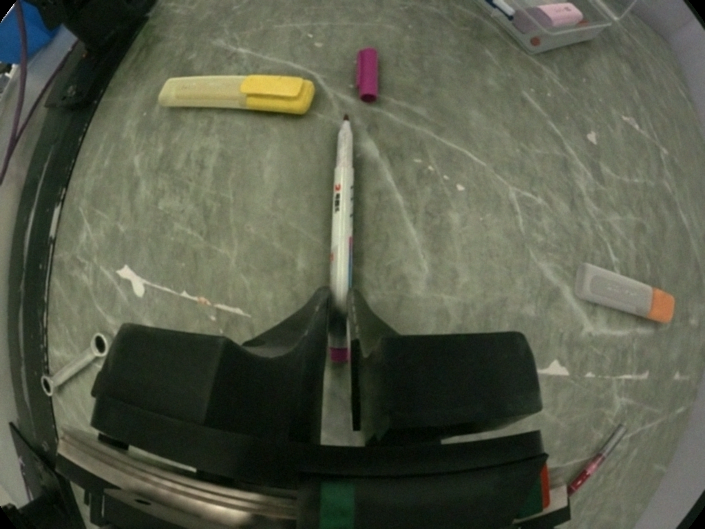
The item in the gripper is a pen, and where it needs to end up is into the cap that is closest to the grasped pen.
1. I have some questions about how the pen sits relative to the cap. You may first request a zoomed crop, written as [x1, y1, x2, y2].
[290, 50, 410, 170]
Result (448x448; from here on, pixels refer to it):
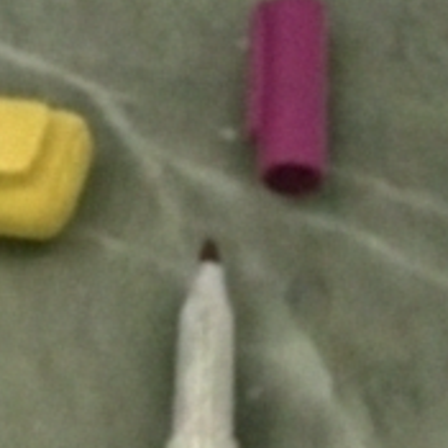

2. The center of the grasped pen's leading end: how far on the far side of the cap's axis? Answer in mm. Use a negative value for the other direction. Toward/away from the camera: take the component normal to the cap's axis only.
-7.3

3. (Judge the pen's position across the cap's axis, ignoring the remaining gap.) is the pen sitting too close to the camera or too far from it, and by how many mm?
too close to the camera, 7.3 mm

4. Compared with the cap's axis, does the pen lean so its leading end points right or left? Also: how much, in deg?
0°

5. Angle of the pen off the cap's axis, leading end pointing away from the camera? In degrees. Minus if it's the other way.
1
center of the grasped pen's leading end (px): (210, 239)
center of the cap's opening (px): (291, 179)
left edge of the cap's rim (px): (263, 178)
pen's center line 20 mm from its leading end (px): (205, 351)
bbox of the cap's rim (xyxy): [263, 163, 319, 194]
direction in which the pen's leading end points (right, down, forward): [0.03, -1.00, 0.06]
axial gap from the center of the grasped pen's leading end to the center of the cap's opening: 17.2 mm
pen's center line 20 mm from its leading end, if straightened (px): (205, 351)
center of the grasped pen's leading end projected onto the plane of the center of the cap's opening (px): (214, 152)
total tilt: 1°
